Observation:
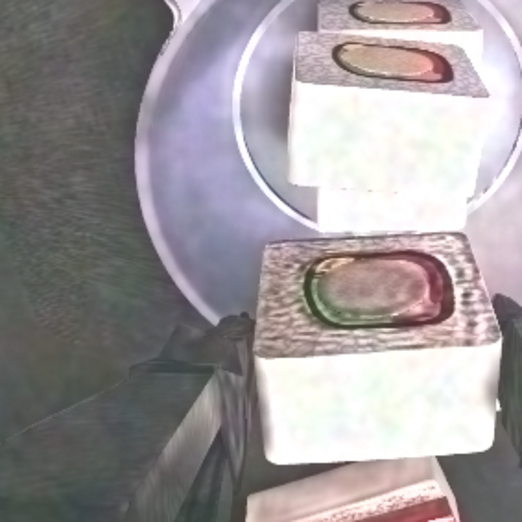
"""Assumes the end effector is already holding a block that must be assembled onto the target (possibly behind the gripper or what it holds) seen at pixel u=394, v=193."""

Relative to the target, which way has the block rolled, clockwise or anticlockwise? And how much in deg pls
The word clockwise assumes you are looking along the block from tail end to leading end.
Anticlockwise, 1 deg

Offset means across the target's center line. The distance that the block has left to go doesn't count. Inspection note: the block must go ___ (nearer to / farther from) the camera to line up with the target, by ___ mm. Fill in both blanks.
Farther from, 6 mm

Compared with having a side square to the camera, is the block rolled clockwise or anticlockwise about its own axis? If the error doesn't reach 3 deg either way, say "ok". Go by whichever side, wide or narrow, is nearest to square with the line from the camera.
Clockwise

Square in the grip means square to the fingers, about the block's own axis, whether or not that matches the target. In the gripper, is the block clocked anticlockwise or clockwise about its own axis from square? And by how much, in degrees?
Anticlockwise, 1 deg

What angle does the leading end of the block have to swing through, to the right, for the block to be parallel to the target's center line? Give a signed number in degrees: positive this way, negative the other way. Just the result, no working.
0

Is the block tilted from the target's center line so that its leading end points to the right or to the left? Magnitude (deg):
0 deg

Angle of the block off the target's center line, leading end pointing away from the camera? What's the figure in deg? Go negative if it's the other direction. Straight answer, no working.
1

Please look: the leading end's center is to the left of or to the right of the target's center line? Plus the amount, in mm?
Left, 9 mm

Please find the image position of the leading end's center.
(367, 284)

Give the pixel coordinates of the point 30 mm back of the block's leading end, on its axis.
(379, 380)

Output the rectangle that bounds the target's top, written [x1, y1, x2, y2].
[318, 151, 470, 233]

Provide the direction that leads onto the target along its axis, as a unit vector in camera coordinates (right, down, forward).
[-0.06, -0.45, 0.89]

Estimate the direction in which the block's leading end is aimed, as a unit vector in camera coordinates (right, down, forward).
[-0.06, -0.44, 0.90]

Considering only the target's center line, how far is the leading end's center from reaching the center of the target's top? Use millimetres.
49 mm

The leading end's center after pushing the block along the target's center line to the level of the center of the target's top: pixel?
(353, 176)
